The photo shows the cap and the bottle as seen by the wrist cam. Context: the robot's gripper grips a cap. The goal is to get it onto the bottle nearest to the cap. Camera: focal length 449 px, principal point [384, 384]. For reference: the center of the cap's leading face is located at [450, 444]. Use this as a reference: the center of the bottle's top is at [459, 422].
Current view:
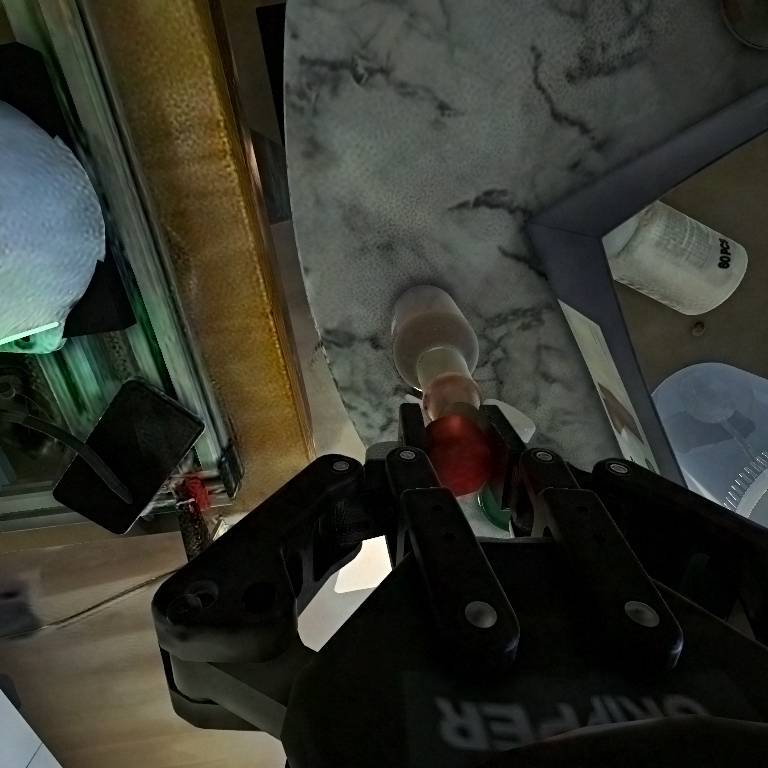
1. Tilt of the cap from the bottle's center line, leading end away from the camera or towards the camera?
towards

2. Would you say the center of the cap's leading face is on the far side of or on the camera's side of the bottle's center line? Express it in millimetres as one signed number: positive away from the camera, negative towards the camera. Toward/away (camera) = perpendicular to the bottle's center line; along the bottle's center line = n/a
-2

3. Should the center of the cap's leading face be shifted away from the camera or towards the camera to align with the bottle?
away
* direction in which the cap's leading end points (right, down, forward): [-0.02, -0.44, 0.90]
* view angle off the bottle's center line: 29 degrees
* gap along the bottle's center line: 18 mm
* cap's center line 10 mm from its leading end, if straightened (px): [454, 459]
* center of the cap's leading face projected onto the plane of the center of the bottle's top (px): [444, 421]
